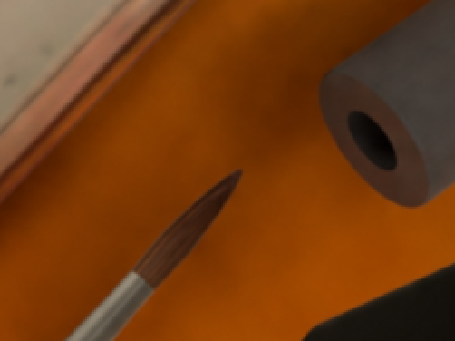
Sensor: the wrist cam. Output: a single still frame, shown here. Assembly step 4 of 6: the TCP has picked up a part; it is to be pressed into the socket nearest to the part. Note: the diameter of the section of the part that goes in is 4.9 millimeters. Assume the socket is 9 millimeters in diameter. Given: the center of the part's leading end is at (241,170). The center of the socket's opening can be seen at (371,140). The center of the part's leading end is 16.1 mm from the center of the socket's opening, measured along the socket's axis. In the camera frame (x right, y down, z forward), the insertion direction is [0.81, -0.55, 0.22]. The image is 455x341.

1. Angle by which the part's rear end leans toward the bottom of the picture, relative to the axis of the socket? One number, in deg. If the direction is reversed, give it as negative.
13

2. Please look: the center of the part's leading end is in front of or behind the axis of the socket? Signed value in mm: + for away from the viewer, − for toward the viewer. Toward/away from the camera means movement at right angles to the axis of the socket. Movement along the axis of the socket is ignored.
0.3

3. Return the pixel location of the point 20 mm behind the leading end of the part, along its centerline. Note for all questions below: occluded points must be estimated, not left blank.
(134,290)

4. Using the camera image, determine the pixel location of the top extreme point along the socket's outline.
(350,111)

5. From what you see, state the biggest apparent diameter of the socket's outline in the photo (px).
72 px

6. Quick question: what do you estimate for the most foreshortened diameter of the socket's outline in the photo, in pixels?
30 px

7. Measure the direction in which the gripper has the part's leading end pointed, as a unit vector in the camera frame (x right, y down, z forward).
[0.67, -0.72, 0.18]

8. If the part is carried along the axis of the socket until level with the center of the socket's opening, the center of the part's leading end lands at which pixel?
(341,100)

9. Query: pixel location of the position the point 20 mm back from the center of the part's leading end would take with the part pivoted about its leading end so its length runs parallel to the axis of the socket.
(110,261)
